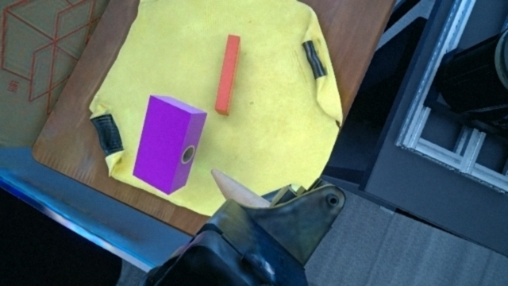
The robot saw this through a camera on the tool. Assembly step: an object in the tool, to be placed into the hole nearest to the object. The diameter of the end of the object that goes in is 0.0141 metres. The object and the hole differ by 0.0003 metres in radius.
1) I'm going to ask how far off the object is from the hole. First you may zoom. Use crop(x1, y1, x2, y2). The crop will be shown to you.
crop(170, 120, 300, 250)
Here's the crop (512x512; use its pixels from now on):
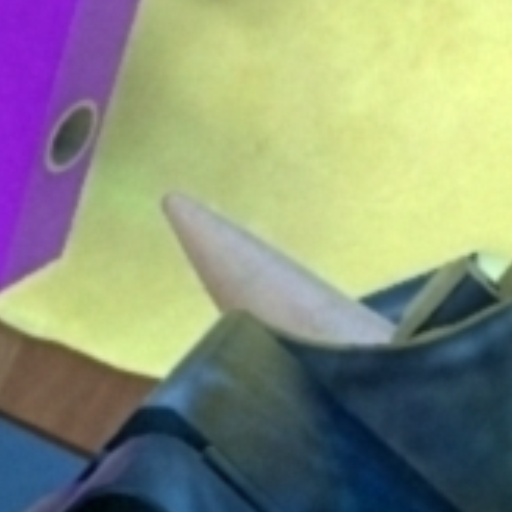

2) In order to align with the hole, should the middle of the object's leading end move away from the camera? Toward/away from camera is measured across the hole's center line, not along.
Yes

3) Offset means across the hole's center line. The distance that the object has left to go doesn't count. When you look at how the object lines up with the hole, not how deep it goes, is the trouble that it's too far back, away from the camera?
No

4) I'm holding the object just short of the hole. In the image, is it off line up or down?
down
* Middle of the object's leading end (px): (165, 195)
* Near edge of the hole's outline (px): (58, 128)
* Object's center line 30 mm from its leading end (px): (260, 295)
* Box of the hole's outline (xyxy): [50, 106, 93, 165]
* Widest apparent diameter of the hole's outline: 66 px
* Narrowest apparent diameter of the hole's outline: 30 px
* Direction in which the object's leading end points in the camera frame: [-0.70, -0.63, 0.33]
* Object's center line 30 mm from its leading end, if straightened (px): (289, 257)
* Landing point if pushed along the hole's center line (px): (60, 142)
